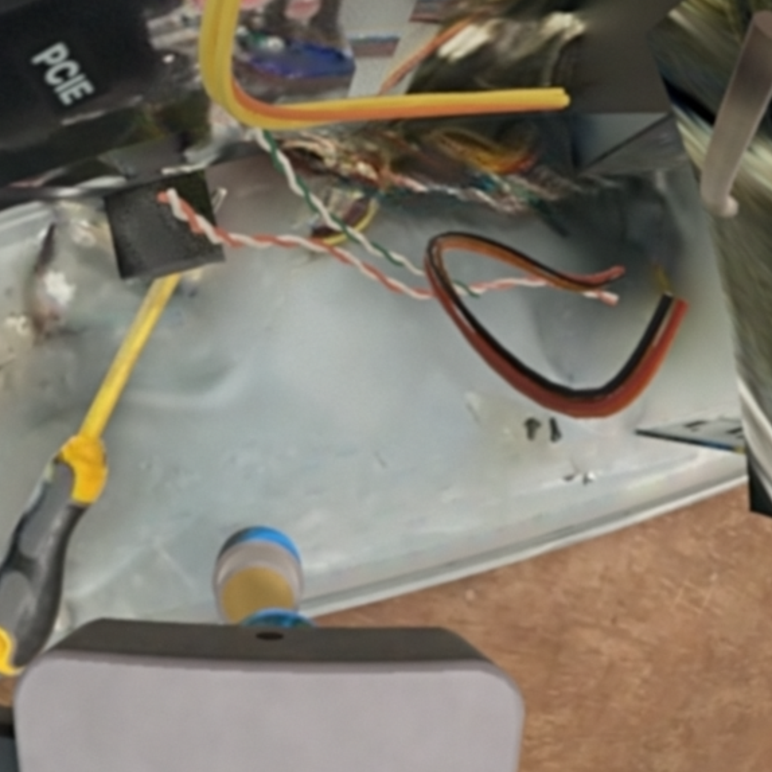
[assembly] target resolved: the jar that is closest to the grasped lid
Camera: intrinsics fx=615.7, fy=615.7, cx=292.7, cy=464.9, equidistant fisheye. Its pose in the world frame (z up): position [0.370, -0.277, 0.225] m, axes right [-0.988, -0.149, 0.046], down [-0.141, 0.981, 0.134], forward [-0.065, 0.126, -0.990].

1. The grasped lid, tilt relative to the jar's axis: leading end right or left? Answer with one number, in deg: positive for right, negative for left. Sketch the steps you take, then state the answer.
Leading end at [275, 668]
10 mm back along its center line: [276, 674]
If it were straight, that would be at [276, 684]
The difference has a component of 0.3 px left
At about 3.84 px/mm, that's 0.3 / 3.84 = 0.1 mm
Its tail end leans asin(0.1 / 10) = 1° that way, so its leading end points right
So: 1
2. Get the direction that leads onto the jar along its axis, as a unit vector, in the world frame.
[0.00, 0.00, -1.00]
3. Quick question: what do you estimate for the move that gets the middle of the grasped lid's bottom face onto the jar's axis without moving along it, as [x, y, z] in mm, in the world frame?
[6.5, -8.4, 0.0]
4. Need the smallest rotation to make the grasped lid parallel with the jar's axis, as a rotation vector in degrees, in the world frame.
[-16, -3, 0]
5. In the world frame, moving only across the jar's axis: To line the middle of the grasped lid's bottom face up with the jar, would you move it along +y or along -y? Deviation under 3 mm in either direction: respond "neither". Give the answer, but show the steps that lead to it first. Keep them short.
Move right ≈ -5.2 mm, along [-0.99, -0.14, 0.00]
Move farther from the camera ≈ -9.3 mm, along [-0.14, 0.99, 0.00]
y: -5.2 × -0.14 + -9.3 × 0.99 = -8.5 mm
So: -y
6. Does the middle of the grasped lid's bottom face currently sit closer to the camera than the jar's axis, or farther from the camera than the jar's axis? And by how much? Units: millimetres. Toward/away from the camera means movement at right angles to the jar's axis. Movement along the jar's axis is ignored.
9.3 mm farther
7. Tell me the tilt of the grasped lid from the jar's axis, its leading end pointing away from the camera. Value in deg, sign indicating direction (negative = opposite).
16
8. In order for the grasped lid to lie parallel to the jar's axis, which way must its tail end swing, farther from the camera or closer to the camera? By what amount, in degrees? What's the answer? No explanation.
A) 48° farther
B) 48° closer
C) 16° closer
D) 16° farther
D
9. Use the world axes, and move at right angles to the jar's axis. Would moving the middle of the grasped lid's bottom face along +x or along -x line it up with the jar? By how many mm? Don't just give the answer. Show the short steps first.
Move right ≈ -5.2 mm, along [-0.99, -0.14, 0.00]
Move farther from the camera ≈ -9.3 mm, along [-0.14, 0.99, 0.00]
x: -5.2 × -0.99 + -9.3 × -0.14 = 6.4 mm
So: 6.4 mm +x
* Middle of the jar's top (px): [257, 601]
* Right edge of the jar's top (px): [300, 601]
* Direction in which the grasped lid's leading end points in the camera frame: [-0.04, 0.15, 0.99]
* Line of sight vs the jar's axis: 20°
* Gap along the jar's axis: 28.9 mm
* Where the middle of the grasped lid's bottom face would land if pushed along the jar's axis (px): [274, 628]
